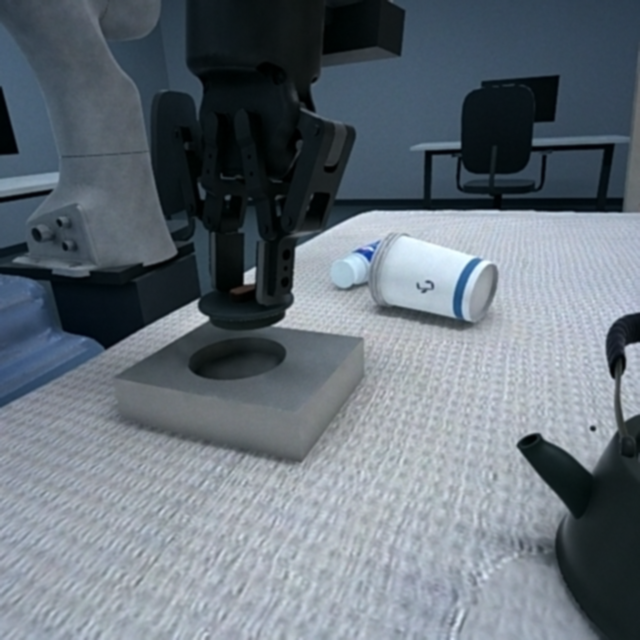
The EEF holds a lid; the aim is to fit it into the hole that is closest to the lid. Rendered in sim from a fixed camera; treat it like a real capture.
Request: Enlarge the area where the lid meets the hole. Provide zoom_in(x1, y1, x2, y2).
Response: zoom_in(140, 230, 380, 470)
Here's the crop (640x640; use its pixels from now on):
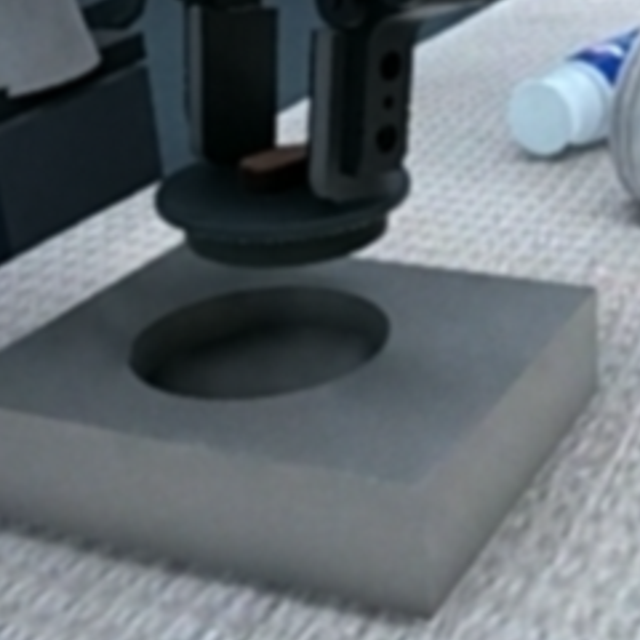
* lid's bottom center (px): (287, 230)
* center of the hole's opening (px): (260, 337)
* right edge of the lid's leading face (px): (388, 220)
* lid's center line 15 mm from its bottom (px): (282, 171)
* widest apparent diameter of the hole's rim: 265 px
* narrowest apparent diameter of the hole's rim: 109 px
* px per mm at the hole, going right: 4.2
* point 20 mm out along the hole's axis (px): (251, 261)
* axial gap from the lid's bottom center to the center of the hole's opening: 24.0 mm
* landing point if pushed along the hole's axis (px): (297, 320)
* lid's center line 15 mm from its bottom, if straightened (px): (281, 171)
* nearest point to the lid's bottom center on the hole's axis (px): (249, 246)

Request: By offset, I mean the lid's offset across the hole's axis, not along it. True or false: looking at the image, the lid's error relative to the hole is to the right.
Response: True

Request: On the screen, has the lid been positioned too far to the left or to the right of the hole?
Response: It has been positioned too far to the right.

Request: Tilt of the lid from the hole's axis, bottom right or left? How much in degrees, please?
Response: left, 1°

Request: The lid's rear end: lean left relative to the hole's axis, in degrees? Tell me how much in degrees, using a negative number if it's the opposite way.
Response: -1

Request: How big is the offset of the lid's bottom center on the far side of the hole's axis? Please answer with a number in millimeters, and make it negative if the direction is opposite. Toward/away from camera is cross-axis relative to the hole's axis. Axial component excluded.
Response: 7.7

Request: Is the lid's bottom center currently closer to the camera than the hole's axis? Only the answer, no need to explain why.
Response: no
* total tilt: 1°
